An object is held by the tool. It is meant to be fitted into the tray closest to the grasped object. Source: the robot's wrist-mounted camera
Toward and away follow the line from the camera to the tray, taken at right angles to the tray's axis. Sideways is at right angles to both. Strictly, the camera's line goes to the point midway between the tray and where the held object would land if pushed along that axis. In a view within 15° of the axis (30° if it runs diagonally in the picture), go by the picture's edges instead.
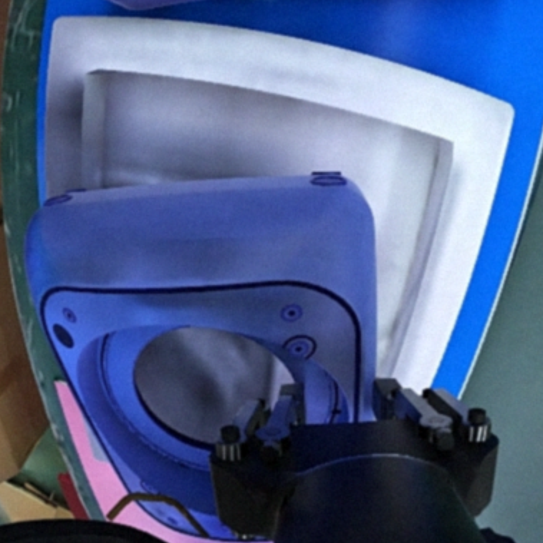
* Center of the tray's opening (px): x=235, y=332
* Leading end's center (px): x=221, y=375
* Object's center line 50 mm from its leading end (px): x=207, y=438
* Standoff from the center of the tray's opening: 18 mm
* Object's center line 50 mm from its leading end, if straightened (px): x=201, y=437
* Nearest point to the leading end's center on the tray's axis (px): x=229, y=349
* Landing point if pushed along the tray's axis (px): x=227, y=357
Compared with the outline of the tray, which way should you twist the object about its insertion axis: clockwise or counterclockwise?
Twist it clockwise.
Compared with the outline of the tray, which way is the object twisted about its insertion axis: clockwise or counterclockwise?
It's twisted counterclockwise.
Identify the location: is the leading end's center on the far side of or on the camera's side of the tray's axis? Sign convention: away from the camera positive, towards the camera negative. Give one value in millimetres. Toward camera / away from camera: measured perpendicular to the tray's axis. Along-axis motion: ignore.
+21
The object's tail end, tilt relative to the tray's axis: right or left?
Right
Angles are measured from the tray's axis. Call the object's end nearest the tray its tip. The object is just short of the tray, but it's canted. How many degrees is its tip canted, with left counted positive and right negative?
+3.0°
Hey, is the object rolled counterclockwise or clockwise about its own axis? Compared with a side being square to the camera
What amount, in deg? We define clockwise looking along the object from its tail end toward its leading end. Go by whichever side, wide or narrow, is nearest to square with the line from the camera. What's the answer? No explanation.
Counterclockwise, 20.3 degrees
